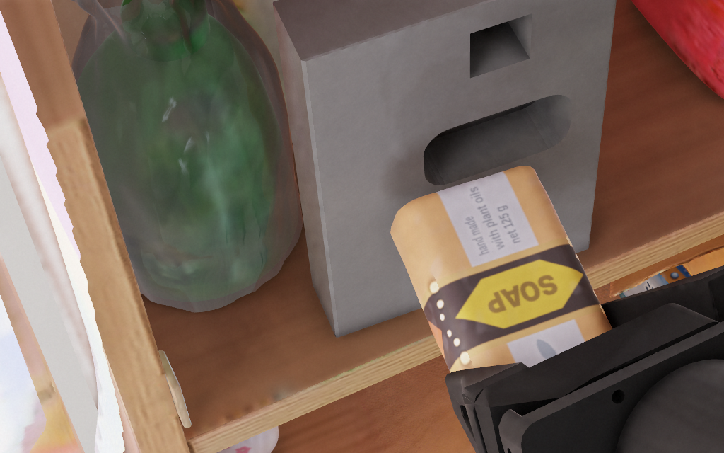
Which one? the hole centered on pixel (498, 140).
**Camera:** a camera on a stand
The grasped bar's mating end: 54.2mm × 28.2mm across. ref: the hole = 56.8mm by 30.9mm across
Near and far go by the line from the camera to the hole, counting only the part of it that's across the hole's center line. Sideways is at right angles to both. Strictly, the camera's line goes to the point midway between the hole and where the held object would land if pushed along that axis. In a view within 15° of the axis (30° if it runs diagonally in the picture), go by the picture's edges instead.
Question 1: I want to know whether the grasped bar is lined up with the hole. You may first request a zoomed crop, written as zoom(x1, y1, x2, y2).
zoom(290, 0, 700, 410)
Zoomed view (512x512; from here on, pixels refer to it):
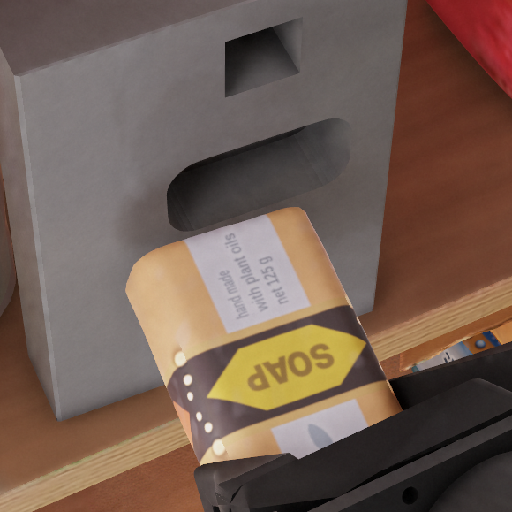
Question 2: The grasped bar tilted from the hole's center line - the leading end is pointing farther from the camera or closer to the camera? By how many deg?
15 degrees closer
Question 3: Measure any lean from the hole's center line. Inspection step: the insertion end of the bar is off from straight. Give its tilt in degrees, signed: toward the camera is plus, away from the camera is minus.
15°
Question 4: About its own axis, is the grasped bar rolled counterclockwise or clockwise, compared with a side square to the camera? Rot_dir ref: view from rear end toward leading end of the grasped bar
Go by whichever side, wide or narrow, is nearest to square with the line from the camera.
Clockwise
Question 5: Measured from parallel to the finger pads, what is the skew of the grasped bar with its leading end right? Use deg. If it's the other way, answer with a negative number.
5
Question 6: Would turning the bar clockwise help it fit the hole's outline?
No.
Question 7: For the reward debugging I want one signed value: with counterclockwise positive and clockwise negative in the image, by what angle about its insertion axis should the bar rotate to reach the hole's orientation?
6°
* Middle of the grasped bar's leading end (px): (211, 241)
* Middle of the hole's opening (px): (260, 175)
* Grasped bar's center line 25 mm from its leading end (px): (247, 320)
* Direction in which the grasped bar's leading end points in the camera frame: [-0.38, -0.87, 0.32]
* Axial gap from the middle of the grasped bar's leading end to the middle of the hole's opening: 14.1 mm
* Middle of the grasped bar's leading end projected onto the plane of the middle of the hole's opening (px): (191, 204)
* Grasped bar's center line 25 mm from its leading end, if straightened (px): (247, 309)
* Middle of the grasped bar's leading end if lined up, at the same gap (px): (280, 211)
